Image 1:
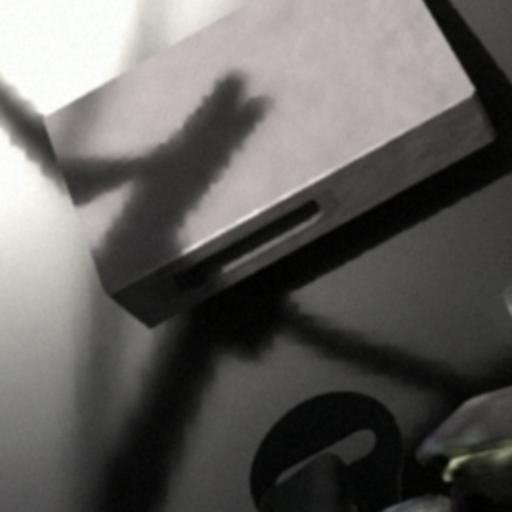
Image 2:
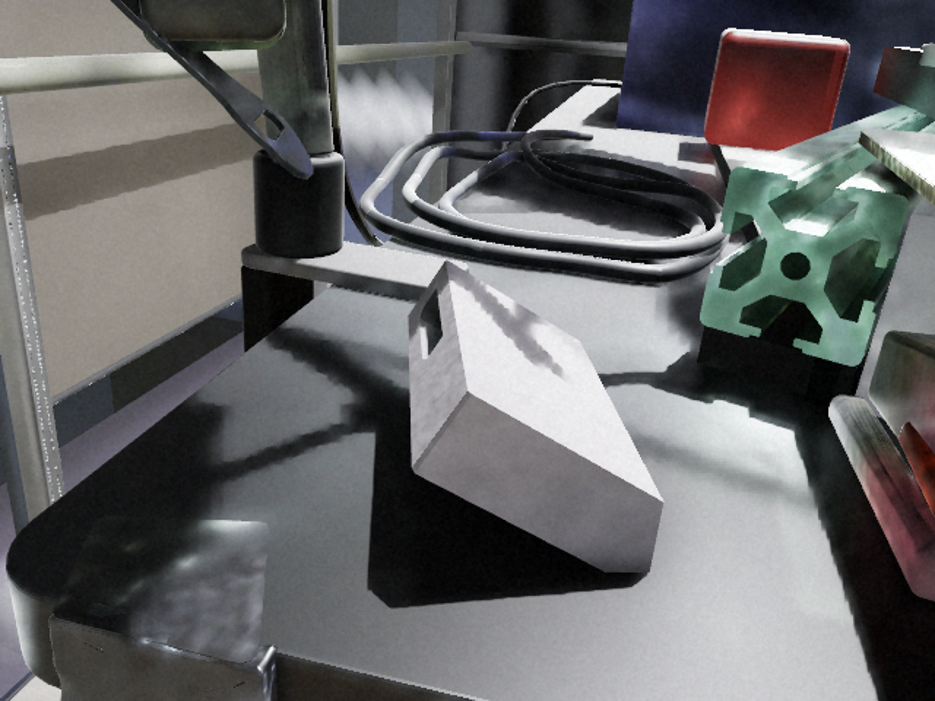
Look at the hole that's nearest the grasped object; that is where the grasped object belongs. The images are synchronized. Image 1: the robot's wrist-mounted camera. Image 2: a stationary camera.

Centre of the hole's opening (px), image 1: (247, 248)
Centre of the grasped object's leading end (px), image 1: (302, 403)
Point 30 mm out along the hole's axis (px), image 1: (319, 413)
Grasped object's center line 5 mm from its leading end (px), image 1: (313, 431)
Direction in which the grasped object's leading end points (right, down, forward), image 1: [-0.32, -0.59, 0.74]
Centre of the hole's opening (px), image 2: (430, 323)
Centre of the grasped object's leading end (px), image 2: (311, 174)
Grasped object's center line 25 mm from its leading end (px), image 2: (201, 62)
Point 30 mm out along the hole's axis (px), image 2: (291, 243)
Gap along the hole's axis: 33 mm
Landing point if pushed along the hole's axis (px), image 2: (467, 270)
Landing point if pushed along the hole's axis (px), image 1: (220, 211)

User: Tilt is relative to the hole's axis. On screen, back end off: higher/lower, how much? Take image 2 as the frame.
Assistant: Higher, 14°

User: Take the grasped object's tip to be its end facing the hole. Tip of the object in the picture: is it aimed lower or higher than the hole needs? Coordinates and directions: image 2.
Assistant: lower

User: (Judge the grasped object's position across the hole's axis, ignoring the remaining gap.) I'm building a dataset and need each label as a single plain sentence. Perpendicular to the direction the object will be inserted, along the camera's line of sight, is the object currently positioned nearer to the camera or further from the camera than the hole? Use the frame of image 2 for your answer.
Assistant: It is positioned nearer to the camera.

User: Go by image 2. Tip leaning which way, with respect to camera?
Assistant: Away from the camera.

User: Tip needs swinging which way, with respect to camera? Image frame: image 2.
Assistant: Toward the camera.

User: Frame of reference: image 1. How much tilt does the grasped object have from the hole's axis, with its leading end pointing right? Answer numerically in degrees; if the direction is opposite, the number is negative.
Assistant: 1
